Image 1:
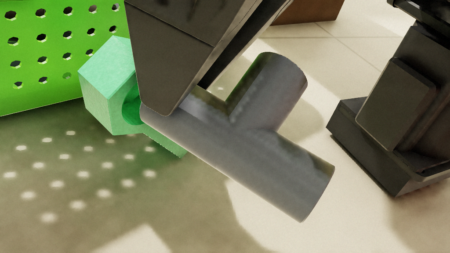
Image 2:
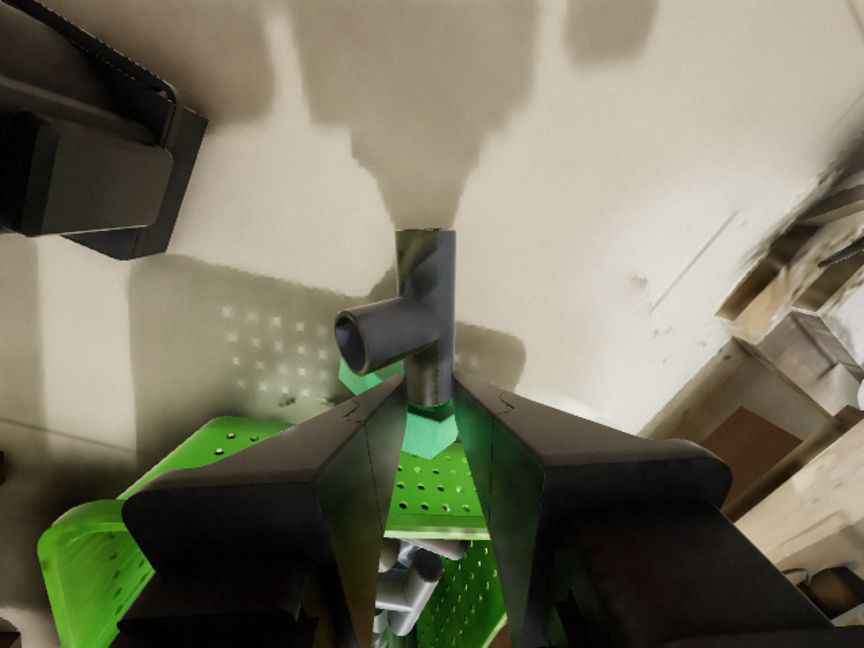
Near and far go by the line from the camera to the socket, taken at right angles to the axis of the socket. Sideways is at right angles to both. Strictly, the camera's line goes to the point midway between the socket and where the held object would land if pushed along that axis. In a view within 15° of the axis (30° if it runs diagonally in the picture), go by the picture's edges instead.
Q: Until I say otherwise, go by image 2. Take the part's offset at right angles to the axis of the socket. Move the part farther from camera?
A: Yes

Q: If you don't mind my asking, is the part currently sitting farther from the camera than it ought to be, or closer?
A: closer

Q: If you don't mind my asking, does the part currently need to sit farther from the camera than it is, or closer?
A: farther

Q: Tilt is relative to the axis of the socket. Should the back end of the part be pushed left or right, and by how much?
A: Right, 13.5°

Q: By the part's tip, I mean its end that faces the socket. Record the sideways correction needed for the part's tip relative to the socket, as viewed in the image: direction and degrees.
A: Left, 13.5°
